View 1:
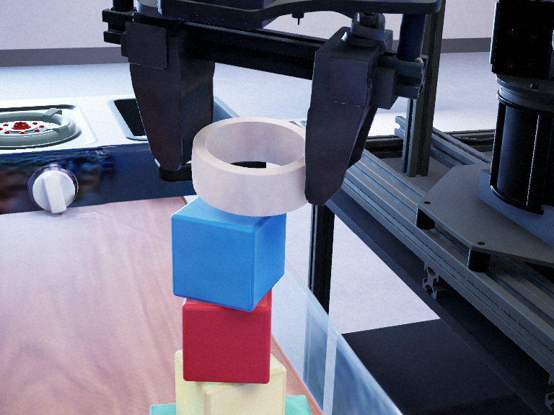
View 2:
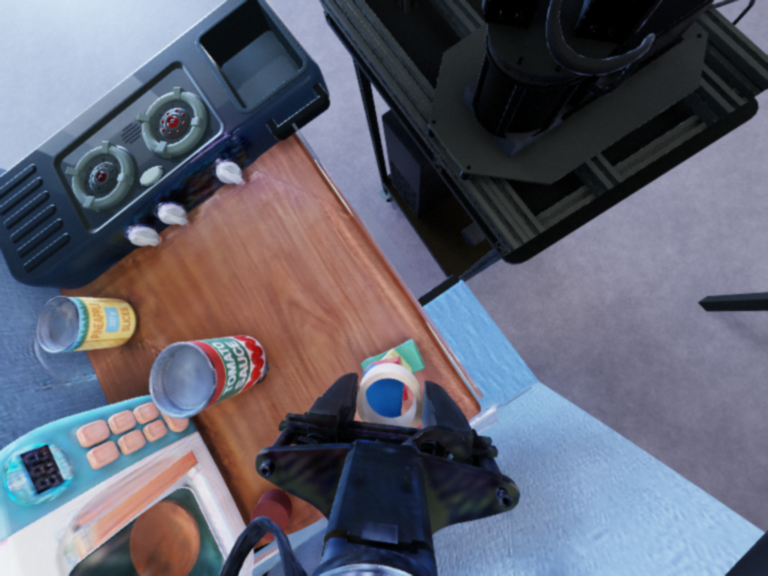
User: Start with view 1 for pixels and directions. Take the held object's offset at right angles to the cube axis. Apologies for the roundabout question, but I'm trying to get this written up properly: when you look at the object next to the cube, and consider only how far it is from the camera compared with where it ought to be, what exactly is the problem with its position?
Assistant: It's too far from the camera
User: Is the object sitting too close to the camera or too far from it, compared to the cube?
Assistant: Too far
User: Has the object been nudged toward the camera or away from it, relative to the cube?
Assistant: Away from it
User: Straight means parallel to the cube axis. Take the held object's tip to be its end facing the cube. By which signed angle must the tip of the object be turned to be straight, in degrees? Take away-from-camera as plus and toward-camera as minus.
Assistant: -10°
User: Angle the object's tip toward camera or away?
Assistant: toward
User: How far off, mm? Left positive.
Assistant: -7.6 mm
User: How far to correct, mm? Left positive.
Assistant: 7.6 mm
